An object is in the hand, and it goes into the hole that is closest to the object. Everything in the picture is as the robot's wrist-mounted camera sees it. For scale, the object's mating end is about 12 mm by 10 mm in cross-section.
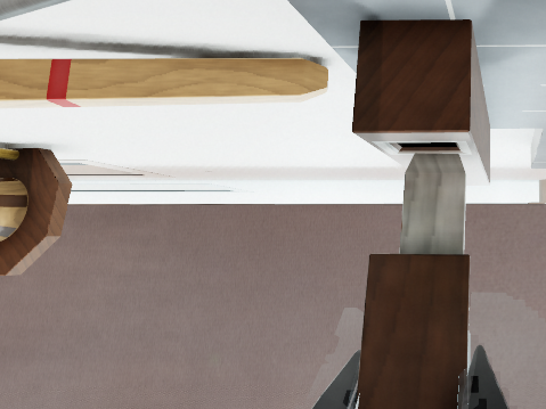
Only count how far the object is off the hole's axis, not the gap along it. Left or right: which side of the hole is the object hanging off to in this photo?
right

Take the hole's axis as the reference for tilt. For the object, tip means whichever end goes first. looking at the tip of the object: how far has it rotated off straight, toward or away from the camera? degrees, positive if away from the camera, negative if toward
+5°
